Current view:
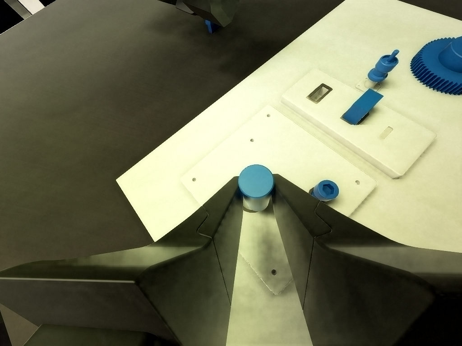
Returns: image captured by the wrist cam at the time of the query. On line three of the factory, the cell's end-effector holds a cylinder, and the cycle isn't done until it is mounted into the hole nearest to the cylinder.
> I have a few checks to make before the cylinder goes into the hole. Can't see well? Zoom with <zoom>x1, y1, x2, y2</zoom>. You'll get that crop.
<zoom>210, 160, 310, 260</zoom>
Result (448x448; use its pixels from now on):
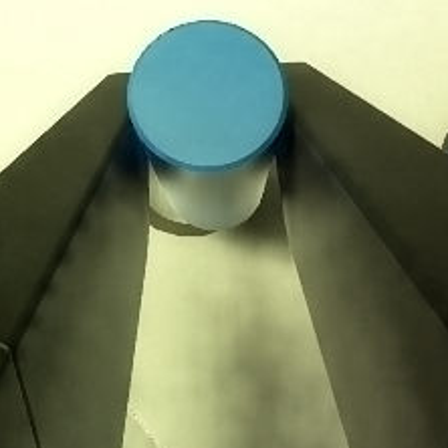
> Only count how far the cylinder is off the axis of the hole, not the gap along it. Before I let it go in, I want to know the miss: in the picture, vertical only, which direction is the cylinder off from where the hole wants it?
Down
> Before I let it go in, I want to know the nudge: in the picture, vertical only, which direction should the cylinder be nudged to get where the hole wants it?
Up
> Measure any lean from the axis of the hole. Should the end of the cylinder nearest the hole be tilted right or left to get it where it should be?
left
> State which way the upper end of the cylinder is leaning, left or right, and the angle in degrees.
Left, 3 degrees
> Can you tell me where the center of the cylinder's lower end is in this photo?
x=213, y=180
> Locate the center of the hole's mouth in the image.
x=187, y=173
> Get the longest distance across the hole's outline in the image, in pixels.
100
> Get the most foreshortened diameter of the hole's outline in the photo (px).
96
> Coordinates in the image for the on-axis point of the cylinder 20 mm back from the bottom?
x=211, y=154
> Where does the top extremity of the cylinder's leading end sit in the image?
x=210, y=133
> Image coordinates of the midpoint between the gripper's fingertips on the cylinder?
x=194, y=106
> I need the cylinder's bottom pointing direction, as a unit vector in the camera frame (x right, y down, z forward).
[0.17, 0.34, 0.93]
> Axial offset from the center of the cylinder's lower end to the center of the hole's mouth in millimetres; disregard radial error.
Hard to tell when looking along the axis: roughly 0 to 14 mm. A side view would settle it.
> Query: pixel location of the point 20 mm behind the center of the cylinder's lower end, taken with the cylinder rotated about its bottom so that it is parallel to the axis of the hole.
x=219, y=154
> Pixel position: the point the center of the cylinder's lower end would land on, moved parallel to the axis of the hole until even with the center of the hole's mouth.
x=211, y=188
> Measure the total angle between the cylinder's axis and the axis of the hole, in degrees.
3
